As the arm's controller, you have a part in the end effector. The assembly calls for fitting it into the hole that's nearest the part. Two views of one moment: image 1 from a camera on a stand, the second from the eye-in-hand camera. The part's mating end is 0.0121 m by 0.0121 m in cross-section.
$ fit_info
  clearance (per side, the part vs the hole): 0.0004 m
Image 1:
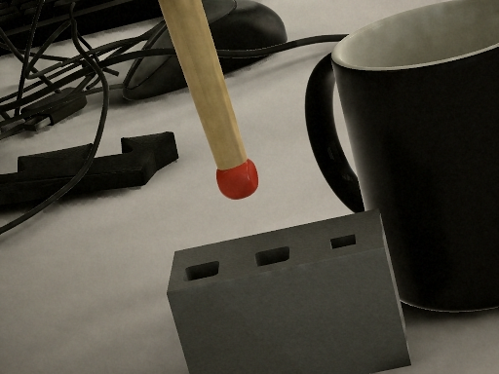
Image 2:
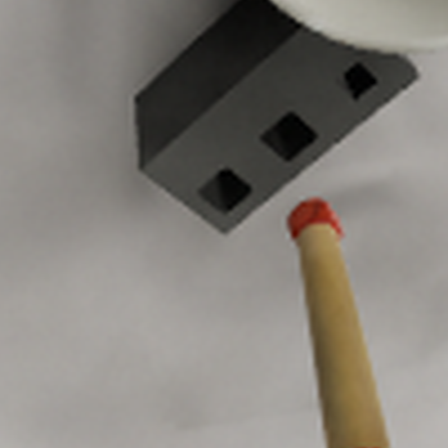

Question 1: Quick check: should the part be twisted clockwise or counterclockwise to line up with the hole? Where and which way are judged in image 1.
counterclockwise

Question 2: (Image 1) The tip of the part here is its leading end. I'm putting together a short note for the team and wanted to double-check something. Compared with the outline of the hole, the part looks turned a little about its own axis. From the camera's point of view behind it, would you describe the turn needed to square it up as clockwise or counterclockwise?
Counterclockwise

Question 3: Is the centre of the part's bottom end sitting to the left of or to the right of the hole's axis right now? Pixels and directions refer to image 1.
Left

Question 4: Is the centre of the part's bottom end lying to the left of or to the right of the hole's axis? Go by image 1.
Left

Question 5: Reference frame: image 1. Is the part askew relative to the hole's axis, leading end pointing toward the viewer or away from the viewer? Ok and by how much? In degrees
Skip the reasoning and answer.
1° toward

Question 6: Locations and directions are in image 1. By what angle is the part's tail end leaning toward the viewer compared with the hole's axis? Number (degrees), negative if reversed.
-1

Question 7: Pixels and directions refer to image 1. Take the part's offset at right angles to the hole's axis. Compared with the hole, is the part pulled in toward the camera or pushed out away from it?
Pulled in

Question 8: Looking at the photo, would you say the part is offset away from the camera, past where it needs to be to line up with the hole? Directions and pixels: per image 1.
No

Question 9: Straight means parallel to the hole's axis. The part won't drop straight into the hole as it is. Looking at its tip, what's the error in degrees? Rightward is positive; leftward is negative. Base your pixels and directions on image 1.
+3°

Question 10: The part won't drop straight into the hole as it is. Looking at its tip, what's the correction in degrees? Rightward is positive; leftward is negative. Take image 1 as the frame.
-3°
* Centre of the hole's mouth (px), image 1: (271, 256)
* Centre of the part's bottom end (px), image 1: (242, 194)
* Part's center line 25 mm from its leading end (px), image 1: (221, 128)
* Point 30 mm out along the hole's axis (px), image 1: (252, 179)
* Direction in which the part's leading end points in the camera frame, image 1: [0.29, 0.90, 0.33]
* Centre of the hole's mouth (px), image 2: (289, 137)
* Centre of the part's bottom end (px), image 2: (312, 212)
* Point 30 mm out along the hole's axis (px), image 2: (307, 194)
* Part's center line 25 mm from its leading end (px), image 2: (324, 272)
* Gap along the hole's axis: 27.8 mm
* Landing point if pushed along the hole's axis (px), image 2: (295, 158)
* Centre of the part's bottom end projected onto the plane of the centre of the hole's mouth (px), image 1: (261, 266)

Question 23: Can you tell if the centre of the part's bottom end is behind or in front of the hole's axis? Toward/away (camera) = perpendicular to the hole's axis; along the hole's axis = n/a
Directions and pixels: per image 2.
Behind

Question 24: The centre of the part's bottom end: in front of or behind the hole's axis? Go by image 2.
Behind
